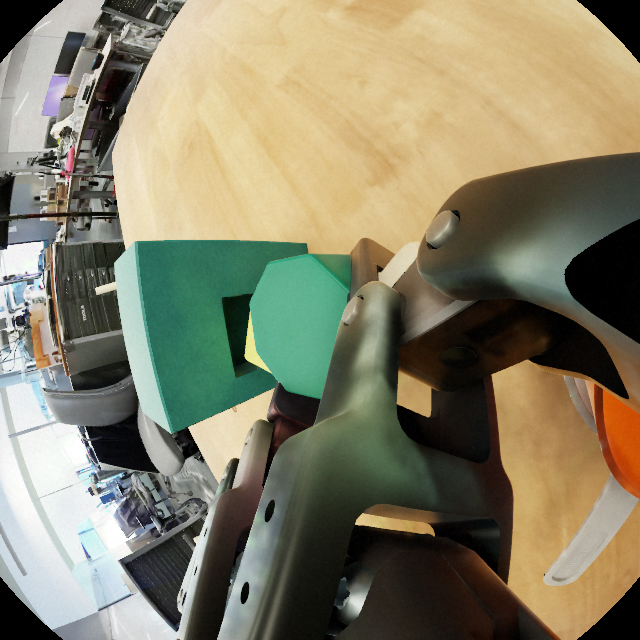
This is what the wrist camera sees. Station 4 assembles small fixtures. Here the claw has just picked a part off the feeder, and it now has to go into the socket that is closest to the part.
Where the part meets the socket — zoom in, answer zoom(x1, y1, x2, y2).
zoom(60, 100, 400, 440)
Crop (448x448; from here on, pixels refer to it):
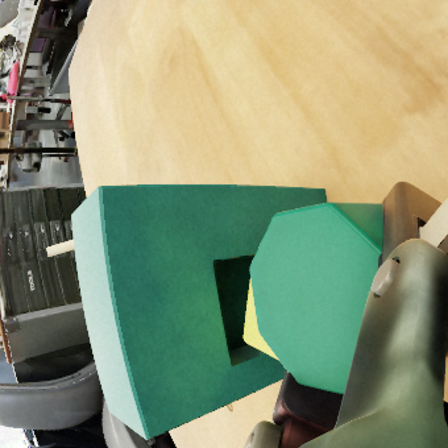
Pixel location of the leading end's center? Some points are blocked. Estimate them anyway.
[307, 287]
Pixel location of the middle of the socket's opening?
[262, 303]
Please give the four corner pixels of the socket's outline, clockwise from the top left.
[212, 260], [289, 249], [303, 338], [231, 366]
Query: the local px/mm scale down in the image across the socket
2.6
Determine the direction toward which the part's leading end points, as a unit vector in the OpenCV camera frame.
[-0.78, 0.00, 0.63]
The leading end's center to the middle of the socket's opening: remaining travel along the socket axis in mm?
43.1 mm
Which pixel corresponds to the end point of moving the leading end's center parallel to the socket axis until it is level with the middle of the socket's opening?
[217, 292]
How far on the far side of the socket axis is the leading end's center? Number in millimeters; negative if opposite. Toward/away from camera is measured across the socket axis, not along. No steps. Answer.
-20.4
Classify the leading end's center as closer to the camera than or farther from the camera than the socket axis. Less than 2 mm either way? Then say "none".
Closer
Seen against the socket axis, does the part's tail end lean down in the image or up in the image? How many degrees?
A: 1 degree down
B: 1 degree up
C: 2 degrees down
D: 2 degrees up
C
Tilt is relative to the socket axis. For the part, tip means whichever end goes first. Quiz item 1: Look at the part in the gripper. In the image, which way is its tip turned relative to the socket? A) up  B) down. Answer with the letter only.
A
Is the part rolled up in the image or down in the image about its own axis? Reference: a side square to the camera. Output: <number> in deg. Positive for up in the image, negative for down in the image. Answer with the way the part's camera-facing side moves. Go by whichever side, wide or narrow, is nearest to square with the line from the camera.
-9
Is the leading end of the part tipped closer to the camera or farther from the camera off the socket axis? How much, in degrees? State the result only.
2 degrees farther
